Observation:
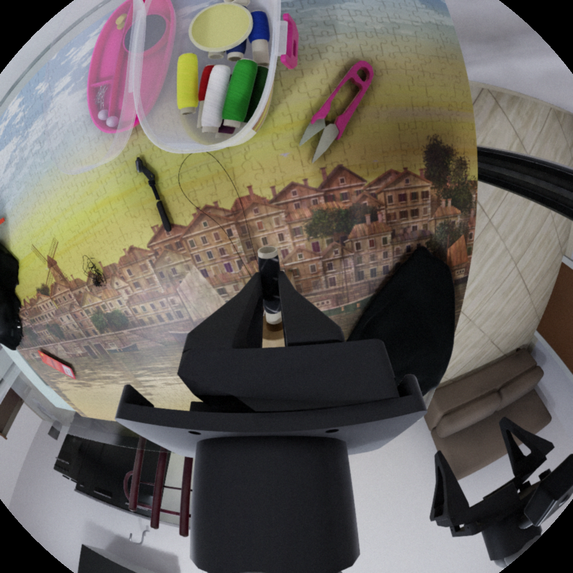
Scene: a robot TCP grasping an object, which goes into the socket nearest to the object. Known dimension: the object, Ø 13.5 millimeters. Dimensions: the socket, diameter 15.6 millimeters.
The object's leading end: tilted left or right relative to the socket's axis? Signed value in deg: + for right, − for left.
-9
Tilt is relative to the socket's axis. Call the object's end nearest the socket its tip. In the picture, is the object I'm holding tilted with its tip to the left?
Yes
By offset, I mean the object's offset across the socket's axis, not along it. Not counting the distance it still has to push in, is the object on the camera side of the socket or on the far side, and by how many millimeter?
On the far side, 2.0 mm.
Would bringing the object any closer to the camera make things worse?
No
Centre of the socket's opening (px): (276,323)
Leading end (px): (274,318)
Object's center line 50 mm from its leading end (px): (267,253)
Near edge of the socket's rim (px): (279,330)
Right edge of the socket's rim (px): (287,320)
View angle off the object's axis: 51°
